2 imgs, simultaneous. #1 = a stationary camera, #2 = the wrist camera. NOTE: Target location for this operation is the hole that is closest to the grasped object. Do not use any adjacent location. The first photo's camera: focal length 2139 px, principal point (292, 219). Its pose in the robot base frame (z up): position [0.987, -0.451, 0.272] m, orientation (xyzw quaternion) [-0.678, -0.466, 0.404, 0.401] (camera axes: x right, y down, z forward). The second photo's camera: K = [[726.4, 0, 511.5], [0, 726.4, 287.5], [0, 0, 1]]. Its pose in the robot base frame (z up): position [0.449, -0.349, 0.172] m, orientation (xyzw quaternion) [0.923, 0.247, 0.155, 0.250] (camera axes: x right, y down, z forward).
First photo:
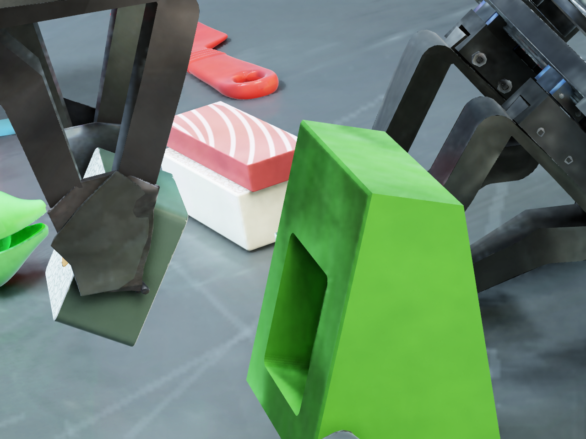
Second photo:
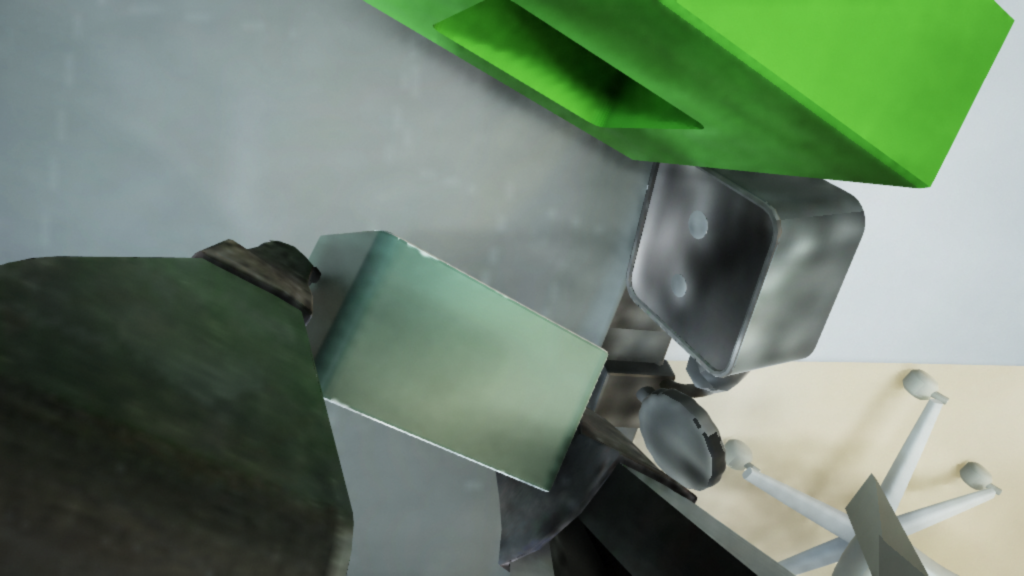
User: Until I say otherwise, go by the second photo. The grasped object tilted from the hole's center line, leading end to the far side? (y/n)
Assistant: Yes
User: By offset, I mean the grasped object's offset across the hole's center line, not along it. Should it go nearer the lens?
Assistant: No
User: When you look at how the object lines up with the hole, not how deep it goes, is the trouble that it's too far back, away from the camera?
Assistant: No
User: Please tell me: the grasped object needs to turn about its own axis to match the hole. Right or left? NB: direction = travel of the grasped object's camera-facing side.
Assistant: Left
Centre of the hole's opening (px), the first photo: (294, 322)
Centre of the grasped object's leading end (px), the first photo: (153, 259)
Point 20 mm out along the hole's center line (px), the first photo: (219, 313)
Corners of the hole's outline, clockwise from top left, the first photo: (291, 230), (328, 278), (298, 418), (263, 363)
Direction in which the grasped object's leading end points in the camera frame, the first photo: [0.91, 0.33, 0.27]
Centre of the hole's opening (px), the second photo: (558, 74)
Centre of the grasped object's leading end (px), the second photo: (456, 289)
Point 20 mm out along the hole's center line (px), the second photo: (506, 183)
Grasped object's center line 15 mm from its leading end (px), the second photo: (413, 379)
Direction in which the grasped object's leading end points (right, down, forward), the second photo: [0.41, -0.90, 0.16]
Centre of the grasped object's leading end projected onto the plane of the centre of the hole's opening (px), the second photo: (567, 56)
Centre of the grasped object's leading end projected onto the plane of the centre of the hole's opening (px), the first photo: (299, 276)
